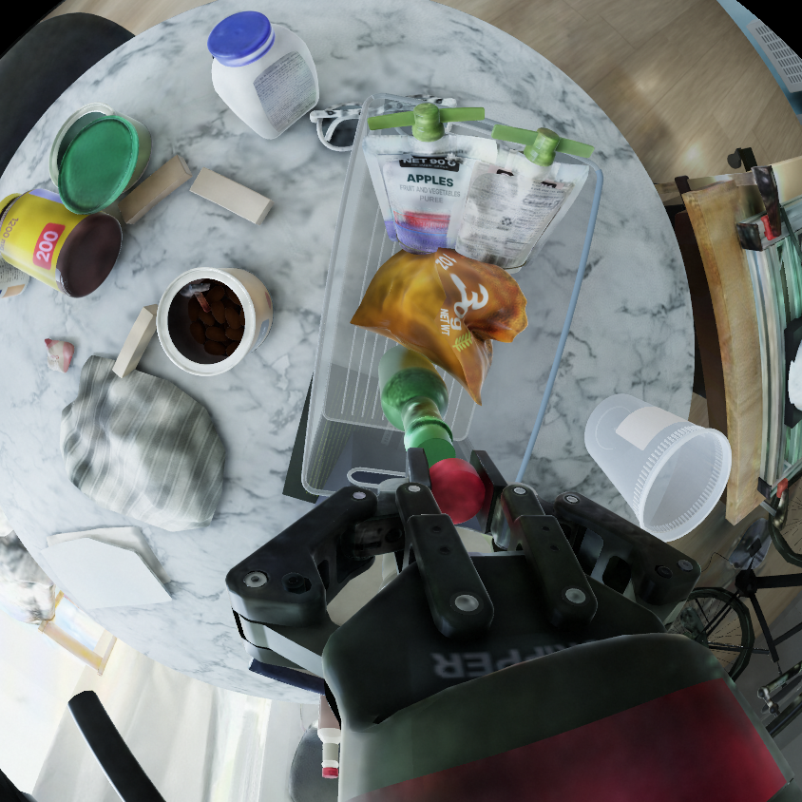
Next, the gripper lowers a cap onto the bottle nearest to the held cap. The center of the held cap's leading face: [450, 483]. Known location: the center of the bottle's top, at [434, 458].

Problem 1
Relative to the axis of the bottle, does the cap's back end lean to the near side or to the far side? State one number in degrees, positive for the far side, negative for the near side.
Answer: -4
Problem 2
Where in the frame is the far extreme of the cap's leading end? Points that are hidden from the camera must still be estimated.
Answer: [458, 506]
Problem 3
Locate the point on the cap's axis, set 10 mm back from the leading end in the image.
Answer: [455, 495]
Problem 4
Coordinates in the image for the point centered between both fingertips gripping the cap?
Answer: [444, 468]
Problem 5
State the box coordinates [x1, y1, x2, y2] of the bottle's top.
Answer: [412, 438, 455, 476]
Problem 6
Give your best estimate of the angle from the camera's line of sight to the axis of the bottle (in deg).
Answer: 29°
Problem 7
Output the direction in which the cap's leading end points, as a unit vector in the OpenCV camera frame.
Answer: [-0.07, -0.34, 0.94]
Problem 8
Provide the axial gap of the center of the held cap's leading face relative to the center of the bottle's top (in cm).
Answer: 2.74 cm
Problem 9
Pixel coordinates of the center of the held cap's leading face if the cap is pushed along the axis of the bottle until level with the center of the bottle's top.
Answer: [439, 454]
